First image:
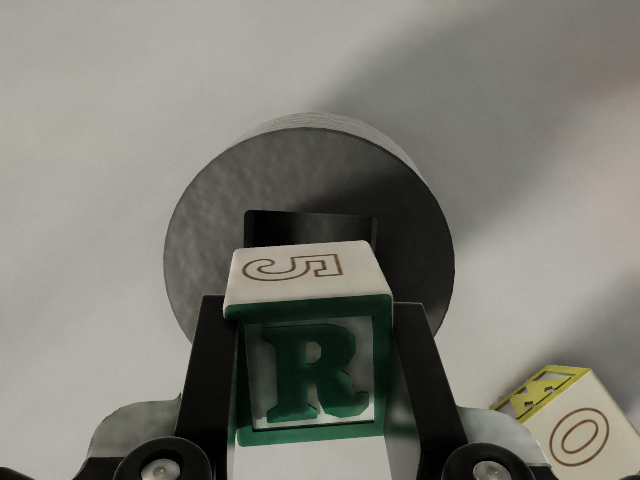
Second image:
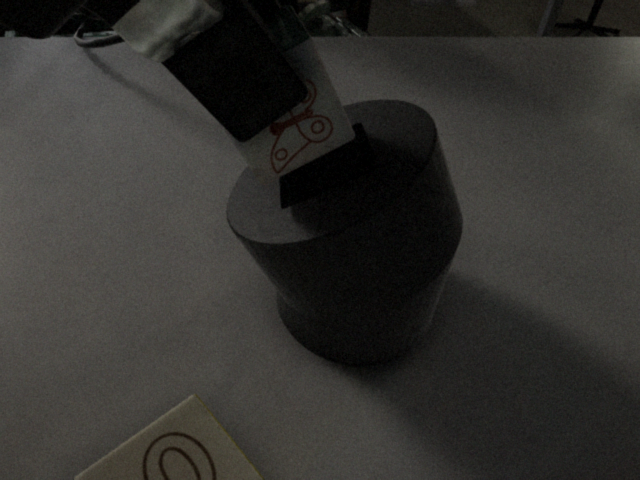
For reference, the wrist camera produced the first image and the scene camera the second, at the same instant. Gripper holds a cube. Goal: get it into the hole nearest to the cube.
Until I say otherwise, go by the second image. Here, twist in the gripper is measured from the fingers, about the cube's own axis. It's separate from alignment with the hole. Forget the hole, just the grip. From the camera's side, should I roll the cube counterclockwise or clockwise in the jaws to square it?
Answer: clockwise

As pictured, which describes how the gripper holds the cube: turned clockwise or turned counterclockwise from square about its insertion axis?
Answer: It's held turned counterclockwise from square.

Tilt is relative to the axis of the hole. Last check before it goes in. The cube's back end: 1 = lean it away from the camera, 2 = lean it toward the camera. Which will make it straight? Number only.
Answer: 1

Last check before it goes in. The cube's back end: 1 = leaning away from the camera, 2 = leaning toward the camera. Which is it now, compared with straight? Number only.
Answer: 2

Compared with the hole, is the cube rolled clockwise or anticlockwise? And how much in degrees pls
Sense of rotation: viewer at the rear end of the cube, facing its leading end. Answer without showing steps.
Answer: 5.4° anticlockwise
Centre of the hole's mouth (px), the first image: [307, 275]
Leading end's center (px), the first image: [304, 305]
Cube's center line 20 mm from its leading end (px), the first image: [308, 346]
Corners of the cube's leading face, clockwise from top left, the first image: [231, 247], [368, 238], [372, 358], [243, 368]
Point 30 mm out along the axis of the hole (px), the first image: [299, 327]
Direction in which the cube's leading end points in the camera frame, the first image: [-0.06, -0.31, 0.95]
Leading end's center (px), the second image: [299, 137]
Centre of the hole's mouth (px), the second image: [323, 162]
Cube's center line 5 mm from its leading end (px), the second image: [291, 124]
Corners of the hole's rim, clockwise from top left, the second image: [278, 158], [361, 121], [379, 168], [280, 210]
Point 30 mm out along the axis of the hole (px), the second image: [280, 77]
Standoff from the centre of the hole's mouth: 11 mm
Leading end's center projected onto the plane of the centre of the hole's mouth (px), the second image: [314, 167]
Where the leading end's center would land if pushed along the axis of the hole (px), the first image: [307, 287]
